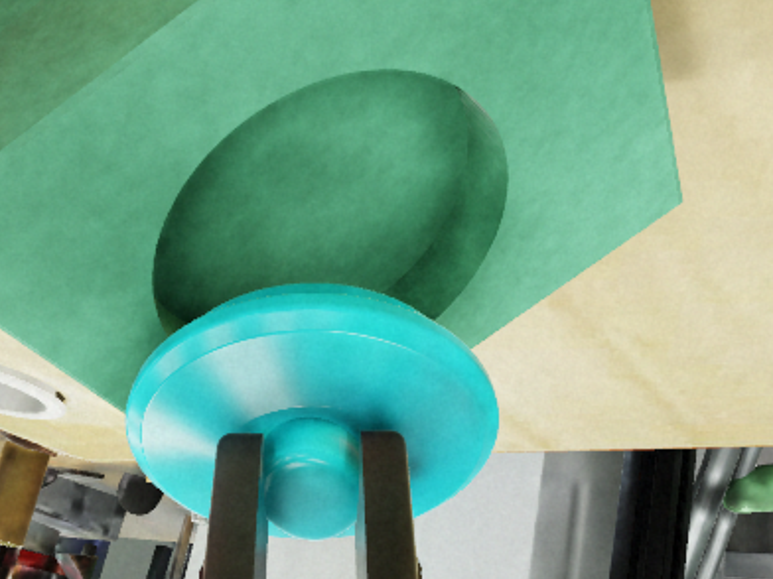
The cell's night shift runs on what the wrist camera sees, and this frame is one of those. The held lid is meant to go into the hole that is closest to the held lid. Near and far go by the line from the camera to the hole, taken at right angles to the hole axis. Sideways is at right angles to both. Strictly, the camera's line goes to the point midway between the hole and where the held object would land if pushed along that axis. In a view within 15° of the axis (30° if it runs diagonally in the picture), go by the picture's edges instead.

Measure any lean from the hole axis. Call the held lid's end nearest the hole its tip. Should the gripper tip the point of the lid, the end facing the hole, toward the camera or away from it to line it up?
Toward the camera
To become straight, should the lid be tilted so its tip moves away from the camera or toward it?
It should be tilted so its tip moves toward the camera.
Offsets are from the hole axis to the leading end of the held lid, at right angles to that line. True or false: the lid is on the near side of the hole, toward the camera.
False
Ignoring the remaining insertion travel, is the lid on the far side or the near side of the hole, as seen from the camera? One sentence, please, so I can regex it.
It is on the far side.
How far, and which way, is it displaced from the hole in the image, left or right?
15.3 mm left
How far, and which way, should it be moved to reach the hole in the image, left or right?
15.3 mm right
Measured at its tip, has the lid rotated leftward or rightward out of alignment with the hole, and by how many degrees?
Rightward, 22°
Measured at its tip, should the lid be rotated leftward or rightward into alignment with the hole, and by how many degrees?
Leftward, 22°
